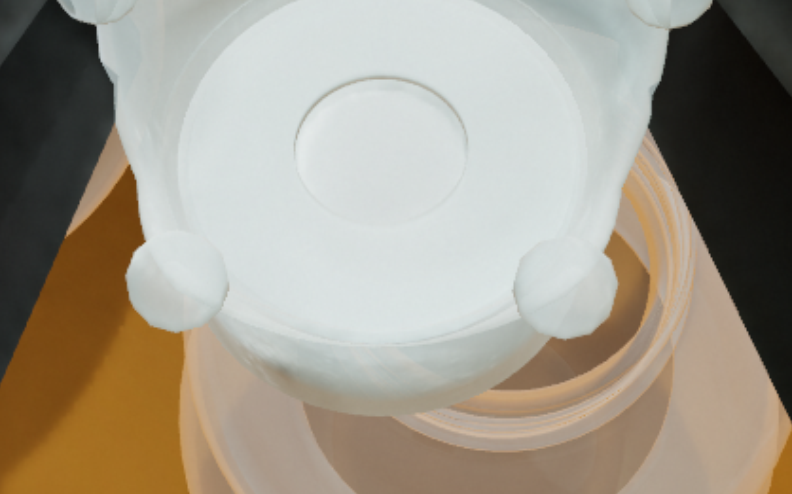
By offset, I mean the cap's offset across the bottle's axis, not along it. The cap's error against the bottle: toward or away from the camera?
Toward
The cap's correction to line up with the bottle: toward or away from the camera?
Away
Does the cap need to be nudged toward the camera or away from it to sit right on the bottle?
Away from it
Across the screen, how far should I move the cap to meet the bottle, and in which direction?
11.8 mm to the right
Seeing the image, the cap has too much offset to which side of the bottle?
The left
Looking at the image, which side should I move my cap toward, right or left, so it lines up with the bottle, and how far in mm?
Right, 11.8 mm
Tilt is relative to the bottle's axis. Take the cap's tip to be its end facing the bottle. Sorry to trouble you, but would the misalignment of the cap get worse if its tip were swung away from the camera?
No
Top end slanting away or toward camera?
away
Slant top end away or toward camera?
toward
